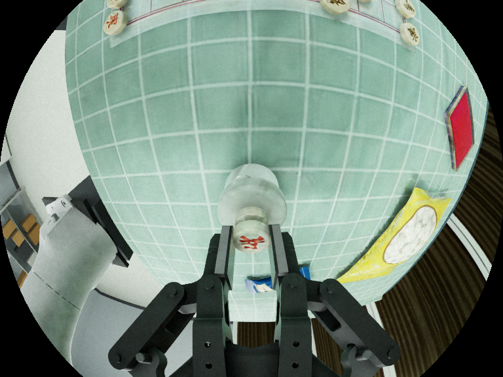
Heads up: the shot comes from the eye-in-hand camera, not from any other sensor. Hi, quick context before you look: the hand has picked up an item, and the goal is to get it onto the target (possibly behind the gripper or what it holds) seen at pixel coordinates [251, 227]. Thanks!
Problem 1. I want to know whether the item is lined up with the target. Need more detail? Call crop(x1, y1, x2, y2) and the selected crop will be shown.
crop(200, 170, 300, 270)
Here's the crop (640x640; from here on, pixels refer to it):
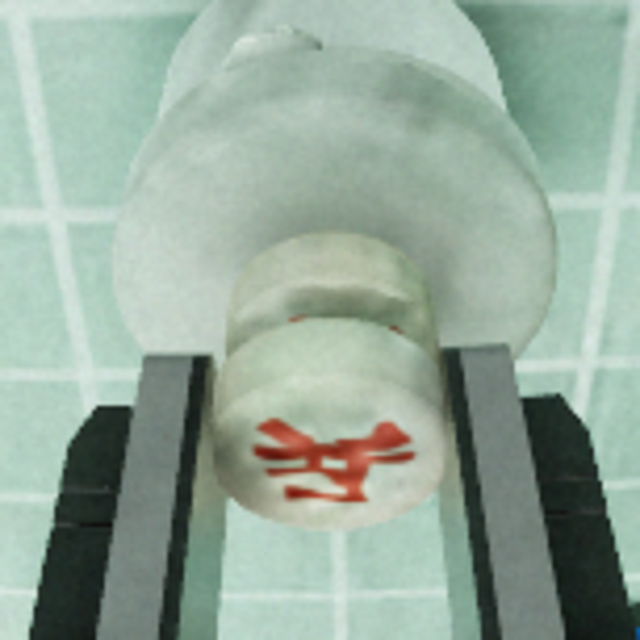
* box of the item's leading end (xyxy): [211, 311, 445, 465]
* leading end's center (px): x=328, y=394

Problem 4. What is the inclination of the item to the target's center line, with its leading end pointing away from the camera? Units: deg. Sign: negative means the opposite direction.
-1
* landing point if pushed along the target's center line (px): x=328, y=335
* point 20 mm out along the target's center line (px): x=334, y=500
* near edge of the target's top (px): x=331, y=282
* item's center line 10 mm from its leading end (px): x=329, y=467
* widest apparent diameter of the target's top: 212 px
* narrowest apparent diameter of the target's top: 148 px
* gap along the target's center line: 9.0 mm

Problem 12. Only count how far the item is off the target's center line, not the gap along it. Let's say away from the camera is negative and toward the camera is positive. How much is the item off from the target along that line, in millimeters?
+4.5 mm
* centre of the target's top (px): x=332, y=363
